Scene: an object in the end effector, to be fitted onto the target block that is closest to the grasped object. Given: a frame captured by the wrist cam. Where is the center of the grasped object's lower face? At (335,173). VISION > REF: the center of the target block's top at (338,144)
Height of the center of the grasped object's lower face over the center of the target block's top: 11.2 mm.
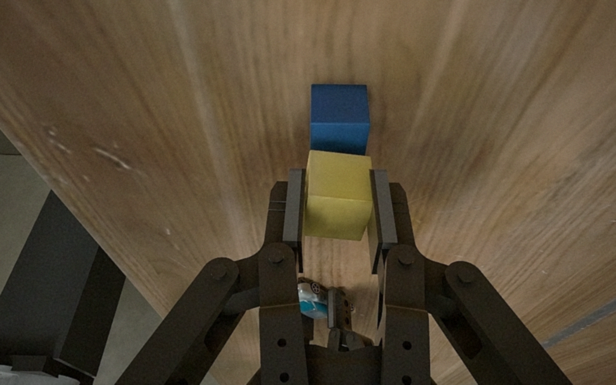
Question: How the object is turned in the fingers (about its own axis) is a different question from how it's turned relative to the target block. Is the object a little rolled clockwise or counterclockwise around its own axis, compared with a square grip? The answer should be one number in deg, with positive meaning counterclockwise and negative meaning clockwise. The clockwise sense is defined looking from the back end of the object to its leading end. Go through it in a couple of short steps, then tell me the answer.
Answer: Across its leading end, its midline runs from (306,170) to (364,176)
Square in the fingers, that would run from (305,173) to (364,174)
So it's rolled about 8° clockwise
So: -8
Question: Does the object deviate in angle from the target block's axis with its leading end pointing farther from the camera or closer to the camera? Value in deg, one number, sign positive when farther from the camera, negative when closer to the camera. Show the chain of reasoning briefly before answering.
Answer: Leading end at (335,173)
20 mm back along its center line: (336,209)
If it were straight, that would be at (336,212)
The difference has a component of 2.7 px closer to the camera
At about 1.33 px/mm, that's 2.7 / 1.33 = 2.0 mm
Its back end leans asin(2.0 / 20) = 6° that way, so its leading end points farther from the camera
So: 6
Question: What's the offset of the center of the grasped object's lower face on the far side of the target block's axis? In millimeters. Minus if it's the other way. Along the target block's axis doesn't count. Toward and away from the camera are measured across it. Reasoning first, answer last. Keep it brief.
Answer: Leading end at (335,173), target block at (338,144)
Gap along the axis ≈ 11.2 mm
Pushed straight on, it lands at (334,154)
Its miss has a component of 10.1 px farther from the camera
Scale that way ≈ 1.48 px/mm
Offset = 10.1 / 1.48 = 6.8 mm
So: 6.8
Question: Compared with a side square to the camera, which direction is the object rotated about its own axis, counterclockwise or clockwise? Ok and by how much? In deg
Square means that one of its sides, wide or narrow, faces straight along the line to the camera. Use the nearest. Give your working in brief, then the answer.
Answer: Across its leading end, its midline runs from (306,170) to (364,176)
Square to the camera, that would run from (305,174) to (365,173)
So it's rolled about 11° clockwise
So: 11 deg clockwise
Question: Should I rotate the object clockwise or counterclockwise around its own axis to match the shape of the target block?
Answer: Counterclockwise
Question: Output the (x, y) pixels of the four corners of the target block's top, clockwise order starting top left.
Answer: (309,123), (371,124), (364,163), (309,162)
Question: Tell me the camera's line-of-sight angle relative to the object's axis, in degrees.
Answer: 46
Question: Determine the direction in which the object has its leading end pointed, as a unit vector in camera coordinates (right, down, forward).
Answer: [0.03, -0.75, 0.66]
